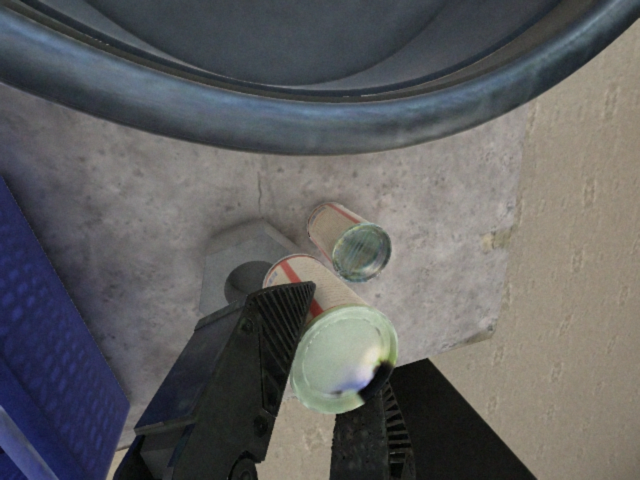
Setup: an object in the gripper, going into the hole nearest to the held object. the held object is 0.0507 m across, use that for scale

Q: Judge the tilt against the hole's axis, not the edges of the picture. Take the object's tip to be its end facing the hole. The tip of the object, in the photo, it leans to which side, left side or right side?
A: left
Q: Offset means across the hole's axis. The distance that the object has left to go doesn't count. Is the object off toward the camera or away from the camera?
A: toward the camera
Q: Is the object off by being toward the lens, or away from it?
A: Toward the lens, 15.3 mm.
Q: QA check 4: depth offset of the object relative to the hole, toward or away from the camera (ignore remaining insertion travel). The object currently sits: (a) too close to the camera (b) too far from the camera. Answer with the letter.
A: a
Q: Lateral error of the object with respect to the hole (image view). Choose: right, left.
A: Right
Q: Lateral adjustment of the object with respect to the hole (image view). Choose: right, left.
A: Left
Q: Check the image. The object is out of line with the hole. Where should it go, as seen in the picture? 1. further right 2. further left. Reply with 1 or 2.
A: 2
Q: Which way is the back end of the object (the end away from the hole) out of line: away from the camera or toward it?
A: Toward it
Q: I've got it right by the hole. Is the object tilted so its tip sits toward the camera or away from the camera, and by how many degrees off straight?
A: Tip away from the camera, 6°
